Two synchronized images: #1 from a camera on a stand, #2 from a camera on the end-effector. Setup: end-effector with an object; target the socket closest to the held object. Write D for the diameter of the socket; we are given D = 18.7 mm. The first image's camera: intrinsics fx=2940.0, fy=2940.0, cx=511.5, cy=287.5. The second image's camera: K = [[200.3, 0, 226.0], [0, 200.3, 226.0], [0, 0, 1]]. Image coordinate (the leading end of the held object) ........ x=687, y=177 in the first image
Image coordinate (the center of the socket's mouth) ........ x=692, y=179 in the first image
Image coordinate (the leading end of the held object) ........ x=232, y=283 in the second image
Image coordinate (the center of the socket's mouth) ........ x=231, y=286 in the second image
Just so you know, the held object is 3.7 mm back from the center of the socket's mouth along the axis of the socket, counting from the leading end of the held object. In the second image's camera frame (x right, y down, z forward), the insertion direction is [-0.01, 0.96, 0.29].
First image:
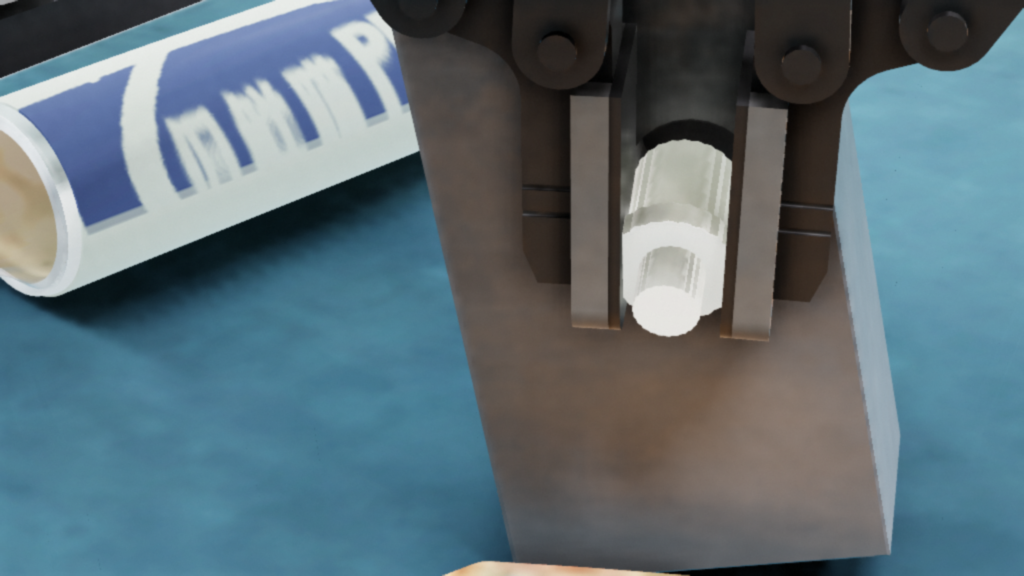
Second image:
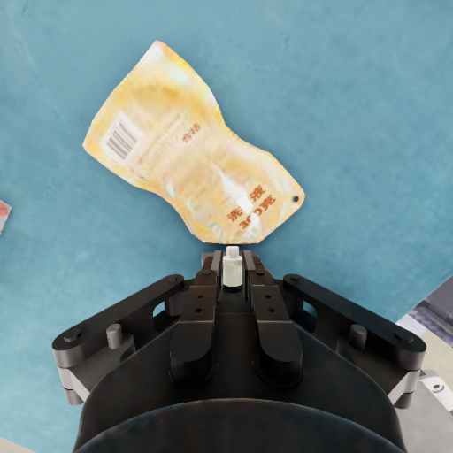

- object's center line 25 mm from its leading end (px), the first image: x=668, y=296
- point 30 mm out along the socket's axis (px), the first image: x=669, y=279
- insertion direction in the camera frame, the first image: [0.16, -0.47, 0.87]
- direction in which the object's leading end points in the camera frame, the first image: [0.15, -0.66, 0.73]
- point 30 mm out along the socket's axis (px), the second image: x=232, y=250
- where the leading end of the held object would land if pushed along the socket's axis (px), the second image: x=232, y=287
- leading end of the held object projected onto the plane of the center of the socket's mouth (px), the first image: x=690, y=166
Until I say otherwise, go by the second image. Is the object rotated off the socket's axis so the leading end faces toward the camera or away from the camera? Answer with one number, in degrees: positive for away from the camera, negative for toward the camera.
-13
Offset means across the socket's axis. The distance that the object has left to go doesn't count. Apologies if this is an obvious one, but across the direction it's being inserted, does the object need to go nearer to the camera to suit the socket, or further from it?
further
